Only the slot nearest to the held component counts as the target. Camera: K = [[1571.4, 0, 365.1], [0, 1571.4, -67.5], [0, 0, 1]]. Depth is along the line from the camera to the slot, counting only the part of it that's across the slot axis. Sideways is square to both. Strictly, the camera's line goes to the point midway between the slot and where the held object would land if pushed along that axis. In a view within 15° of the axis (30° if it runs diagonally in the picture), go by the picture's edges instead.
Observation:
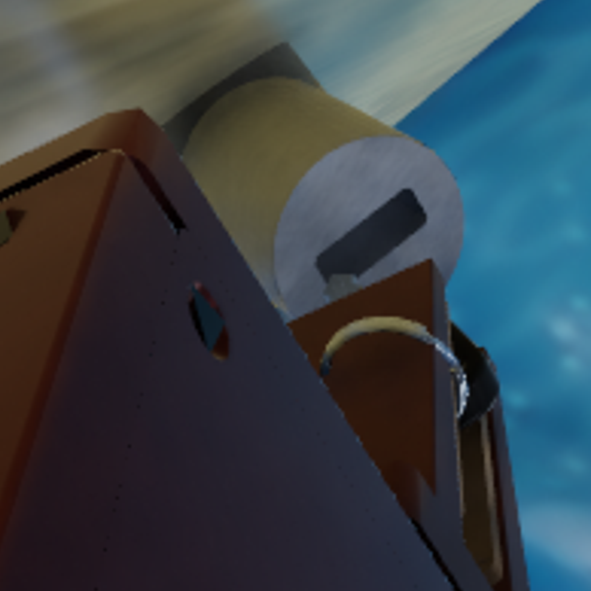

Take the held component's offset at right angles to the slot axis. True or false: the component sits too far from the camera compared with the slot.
False

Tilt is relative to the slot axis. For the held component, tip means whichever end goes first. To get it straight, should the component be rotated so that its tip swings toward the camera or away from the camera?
Toward the camera

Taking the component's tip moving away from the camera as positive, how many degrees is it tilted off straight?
8°

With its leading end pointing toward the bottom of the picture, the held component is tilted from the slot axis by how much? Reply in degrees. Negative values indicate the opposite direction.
-10

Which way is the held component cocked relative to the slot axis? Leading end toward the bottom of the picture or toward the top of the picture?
up
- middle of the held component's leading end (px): [334, 278]
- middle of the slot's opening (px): [372, 240]
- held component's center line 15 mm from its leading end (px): [361, 325]
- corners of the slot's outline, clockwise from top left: [312, 260], [409, 184], [429, 220], [334, 296]
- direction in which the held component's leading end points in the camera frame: [-0.25, -0.19, 0.95]
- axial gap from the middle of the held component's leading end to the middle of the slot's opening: 2.6 mm
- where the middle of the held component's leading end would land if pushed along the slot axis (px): [326, 272]
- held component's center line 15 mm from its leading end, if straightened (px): [384, 316]
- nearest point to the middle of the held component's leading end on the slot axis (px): [380, 245]
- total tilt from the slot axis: 12°
